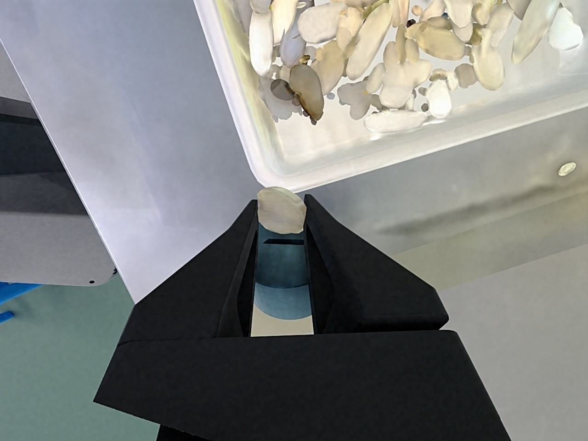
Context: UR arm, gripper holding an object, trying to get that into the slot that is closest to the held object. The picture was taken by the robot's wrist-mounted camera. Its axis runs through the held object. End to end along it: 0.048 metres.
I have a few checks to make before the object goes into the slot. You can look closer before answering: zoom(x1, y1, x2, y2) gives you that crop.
zoom(180, 100, 350, 270)
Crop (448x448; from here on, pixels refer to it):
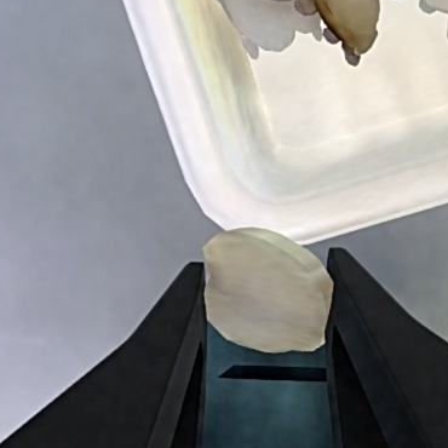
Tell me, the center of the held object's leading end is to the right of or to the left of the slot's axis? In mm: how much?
0.4 mm left
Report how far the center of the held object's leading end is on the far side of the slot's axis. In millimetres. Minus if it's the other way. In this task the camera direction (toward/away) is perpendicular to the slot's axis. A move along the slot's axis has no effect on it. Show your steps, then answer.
Leading end at (276, 348), slot at (282, 373)
Gap along the axis ≈ 2.3 mm
Pushed straight in, it lands at (277, 356)
Its miss has a component of 17.3 px further from the camera
Scale that way ≈ 3.43 px/mm
Offset = 17.3 / 3.43 = 5.0 mm
Answer: 5.0
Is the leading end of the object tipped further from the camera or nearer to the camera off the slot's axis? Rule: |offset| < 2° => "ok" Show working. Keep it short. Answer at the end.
If it were straight, the object would be seen about 44° from end-on
It's seen about 22° from end-on
Its tail end leans 44 - 22 = 22° nearer to the camera, so its leading end points further from the camera
Answer: further
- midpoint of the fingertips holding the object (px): (265, 281)
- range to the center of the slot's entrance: 14.0 cm
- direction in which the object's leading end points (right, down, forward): [0.05, 0.42, 0.91]
